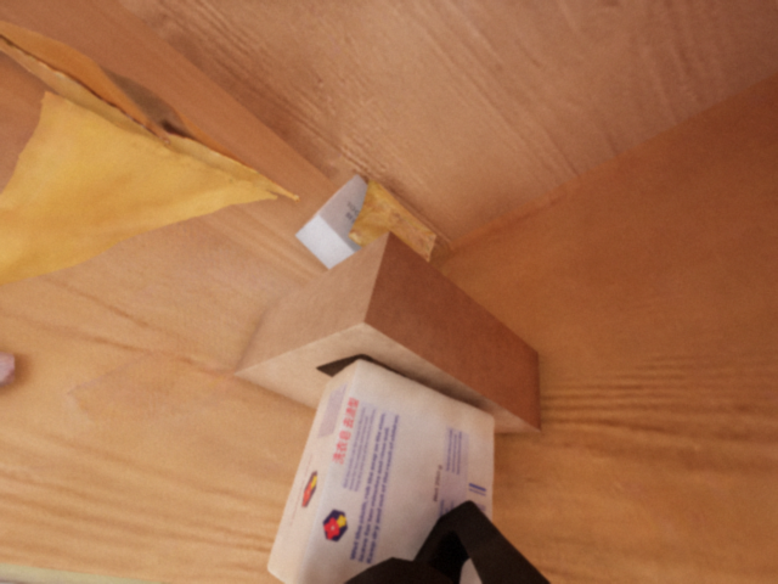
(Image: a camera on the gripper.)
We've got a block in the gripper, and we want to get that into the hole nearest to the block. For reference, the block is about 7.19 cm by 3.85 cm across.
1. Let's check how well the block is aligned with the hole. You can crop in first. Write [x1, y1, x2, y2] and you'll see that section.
[170, 204, 550, 584]
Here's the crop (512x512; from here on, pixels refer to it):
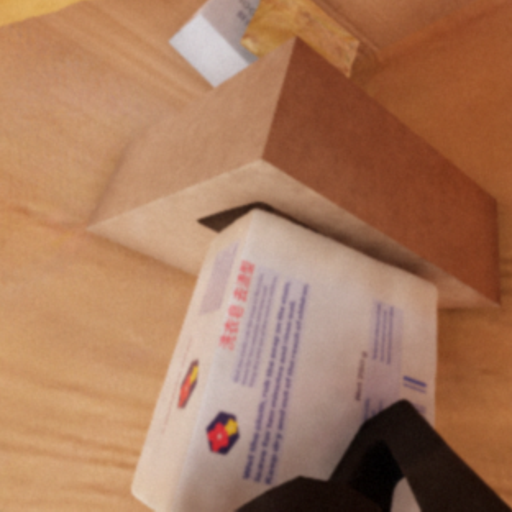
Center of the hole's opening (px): (304, 252)
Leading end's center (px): (322, 257)
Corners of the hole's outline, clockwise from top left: (191, 220), (261, 199), (412, 283), (333, 289)
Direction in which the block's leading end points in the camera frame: [0.19, -0.79, 0.58]
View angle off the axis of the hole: 71.9°
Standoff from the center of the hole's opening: 2.9 mm
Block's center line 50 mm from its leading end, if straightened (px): (292, 429)
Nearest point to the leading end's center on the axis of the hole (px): (303, 260)
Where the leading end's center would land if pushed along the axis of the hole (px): (323, 248)
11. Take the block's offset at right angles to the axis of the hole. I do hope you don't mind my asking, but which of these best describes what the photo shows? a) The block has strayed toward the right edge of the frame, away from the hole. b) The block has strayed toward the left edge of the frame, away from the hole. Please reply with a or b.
a
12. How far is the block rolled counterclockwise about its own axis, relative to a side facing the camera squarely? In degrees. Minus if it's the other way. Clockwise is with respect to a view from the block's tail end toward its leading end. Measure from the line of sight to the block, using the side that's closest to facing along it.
-29.1
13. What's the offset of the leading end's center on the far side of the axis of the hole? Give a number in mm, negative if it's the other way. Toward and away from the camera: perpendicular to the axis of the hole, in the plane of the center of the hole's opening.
-8.4
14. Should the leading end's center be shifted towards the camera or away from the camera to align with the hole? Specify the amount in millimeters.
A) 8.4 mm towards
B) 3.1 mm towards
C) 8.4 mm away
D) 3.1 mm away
C
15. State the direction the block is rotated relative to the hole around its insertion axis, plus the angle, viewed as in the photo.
counterclockwise, 13.4°
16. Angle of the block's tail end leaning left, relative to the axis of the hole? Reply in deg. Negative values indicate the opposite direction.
-0.7
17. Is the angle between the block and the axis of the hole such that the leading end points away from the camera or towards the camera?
Away
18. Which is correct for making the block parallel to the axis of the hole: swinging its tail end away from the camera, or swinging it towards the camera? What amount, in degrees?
Away, 2.1°
